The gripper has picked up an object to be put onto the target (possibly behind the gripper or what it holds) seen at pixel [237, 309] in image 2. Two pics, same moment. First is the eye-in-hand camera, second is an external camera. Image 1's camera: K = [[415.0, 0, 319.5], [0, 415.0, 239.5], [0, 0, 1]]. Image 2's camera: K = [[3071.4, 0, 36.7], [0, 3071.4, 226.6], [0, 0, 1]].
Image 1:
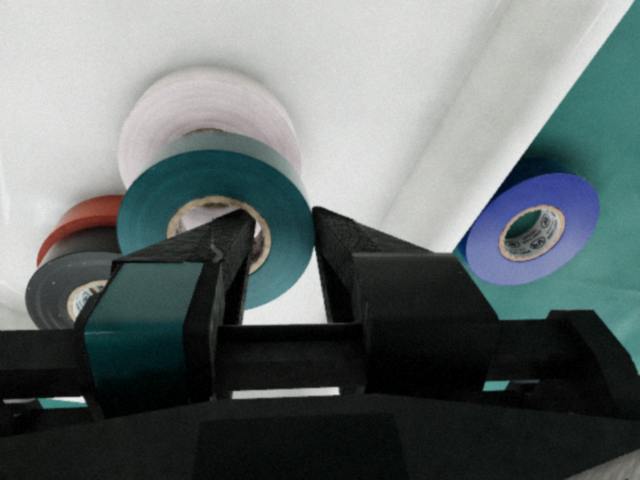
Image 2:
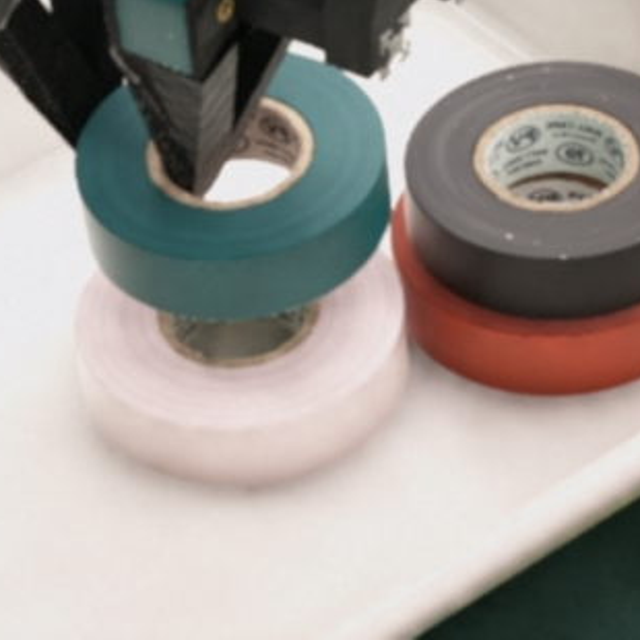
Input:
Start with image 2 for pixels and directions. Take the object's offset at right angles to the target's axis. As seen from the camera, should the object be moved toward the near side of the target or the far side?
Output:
near

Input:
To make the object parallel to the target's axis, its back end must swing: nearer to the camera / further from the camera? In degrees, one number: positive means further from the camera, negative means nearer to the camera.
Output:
+2

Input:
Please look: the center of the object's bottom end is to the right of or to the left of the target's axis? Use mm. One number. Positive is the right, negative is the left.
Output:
+2.5

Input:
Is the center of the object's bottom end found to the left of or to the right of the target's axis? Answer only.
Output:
right
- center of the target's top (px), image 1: [213, 170]
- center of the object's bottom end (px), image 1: [223, 216]
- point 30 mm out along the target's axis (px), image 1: [207, 207]
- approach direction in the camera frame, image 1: [-0.13, -0.58, 0.80]
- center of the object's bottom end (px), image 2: [237, 210]
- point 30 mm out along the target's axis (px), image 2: [226, 211]
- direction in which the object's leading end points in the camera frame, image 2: [0.14, 0.71, 0.68]
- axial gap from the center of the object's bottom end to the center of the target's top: 20.4 mm
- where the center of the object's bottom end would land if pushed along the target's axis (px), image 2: [244, 276]
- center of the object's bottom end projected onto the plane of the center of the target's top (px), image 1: [225, 191]

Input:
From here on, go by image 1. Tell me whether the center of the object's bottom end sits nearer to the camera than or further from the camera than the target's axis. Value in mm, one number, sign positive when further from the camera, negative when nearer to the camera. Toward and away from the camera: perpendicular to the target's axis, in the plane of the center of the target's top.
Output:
+8.9

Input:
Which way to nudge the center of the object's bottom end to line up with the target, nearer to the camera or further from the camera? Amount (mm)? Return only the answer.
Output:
8.9 mm nearer
